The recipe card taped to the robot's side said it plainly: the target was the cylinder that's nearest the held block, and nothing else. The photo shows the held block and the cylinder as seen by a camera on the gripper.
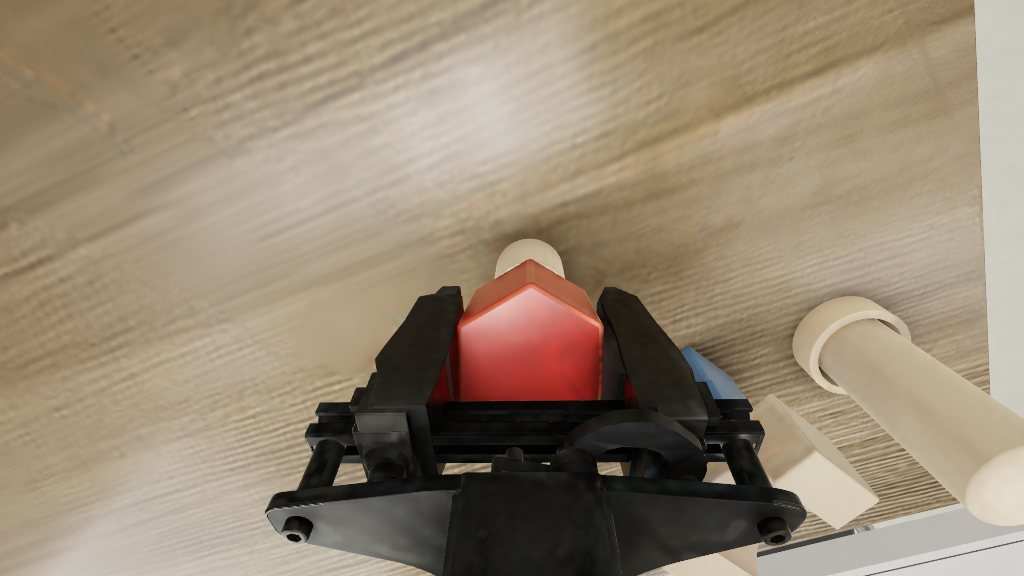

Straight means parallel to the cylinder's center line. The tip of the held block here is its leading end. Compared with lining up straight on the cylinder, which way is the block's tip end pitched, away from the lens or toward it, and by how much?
Away from the lens, 10°
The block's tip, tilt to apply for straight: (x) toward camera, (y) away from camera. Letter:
x
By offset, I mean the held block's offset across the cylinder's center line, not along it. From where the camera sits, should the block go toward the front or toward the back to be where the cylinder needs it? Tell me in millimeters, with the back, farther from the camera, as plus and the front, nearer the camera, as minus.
-2 mm
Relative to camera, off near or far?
Far
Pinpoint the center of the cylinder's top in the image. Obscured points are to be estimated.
x=529, y=298
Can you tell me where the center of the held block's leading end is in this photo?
x=529, y=322
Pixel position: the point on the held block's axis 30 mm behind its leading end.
x=530, y=352
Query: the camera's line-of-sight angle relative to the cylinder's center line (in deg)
24 degrees
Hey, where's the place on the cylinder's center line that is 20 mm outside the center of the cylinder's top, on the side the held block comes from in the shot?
x=530, y=322
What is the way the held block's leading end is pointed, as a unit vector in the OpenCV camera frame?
[0.03, -0.22, 0.98]
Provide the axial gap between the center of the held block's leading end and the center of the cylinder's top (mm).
17 mm
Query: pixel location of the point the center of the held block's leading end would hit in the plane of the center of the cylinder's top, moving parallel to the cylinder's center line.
x=529, y=302
